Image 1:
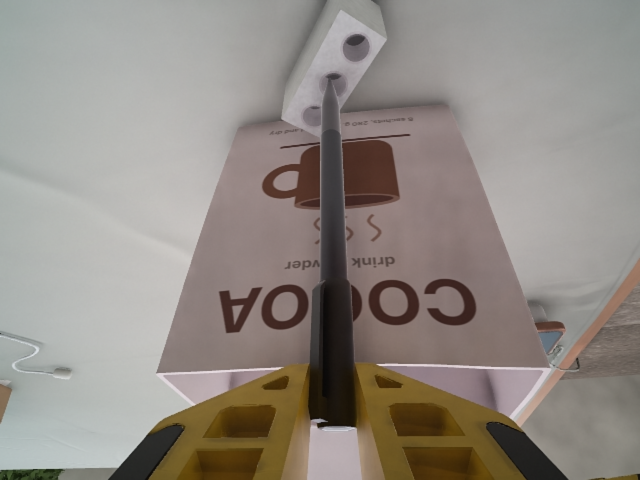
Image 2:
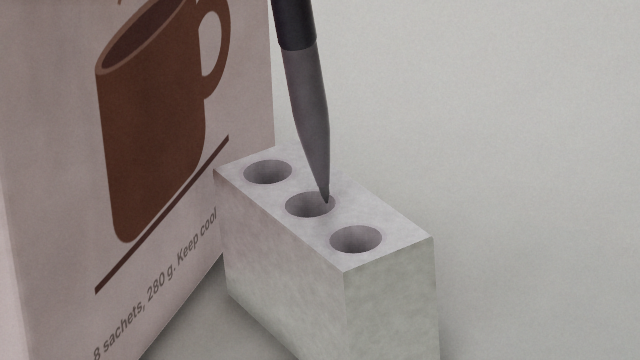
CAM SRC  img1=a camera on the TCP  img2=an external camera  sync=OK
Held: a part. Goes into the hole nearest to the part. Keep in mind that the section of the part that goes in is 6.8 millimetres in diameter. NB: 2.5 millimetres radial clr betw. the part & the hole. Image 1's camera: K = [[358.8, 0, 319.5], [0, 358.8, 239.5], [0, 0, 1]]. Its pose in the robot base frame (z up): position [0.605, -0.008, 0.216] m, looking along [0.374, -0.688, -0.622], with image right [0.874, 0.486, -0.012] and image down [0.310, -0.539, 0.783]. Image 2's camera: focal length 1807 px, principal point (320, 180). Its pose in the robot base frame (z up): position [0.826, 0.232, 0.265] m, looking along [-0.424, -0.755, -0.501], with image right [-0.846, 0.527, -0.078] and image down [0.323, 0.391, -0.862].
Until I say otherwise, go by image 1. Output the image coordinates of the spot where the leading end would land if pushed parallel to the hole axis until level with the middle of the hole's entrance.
(329, 78)
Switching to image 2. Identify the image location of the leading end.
(326, 202)
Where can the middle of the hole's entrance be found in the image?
(310, 204)
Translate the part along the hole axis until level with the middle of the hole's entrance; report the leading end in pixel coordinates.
(326, 203)
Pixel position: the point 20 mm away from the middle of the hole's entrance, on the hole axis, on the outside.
(303, 128)
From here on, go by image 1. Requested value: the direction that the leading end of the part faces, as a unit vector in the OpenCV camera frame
[0.01, -0.83, 0.56]
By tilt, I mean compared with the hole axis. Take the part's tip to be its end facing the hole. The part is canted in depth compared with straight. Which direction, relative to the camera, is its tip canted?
Toward the camera
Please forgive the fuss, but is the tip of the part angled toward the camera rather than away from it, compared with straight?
Yes
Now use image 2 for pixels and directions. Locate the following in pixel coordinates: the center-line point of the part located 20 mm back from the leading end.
(313, 126)
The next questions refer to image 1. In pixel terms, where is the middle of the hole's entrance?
(333, 85)
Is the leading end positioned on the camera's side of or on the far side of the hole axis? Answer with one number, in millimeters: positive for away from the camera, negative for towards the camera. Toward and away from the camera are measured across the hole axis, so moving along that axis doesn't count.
-3.4
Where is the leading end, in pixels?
(329, 78)
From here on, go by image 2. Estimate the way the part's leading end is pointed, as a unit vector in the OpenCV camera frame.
[0.15, 0.87, 0.47]
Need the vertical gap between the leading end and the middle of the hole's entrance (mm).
0.0 mm
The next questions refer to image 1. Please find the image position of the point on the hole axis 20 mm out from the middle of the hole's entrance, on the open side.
(334, 108)
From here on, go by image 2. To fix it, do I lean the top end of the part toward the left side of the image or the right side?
Right side
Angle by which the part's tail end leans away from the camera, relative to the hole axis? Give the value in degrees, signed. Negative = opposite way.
+2
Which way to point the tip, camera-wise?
Away from the camera.
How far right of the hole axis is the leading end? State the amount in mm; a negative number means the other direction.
+3.8
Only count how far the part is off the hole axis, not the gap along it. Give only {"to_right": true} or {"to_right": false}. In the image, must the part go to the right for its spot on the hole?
{"to_right": false}
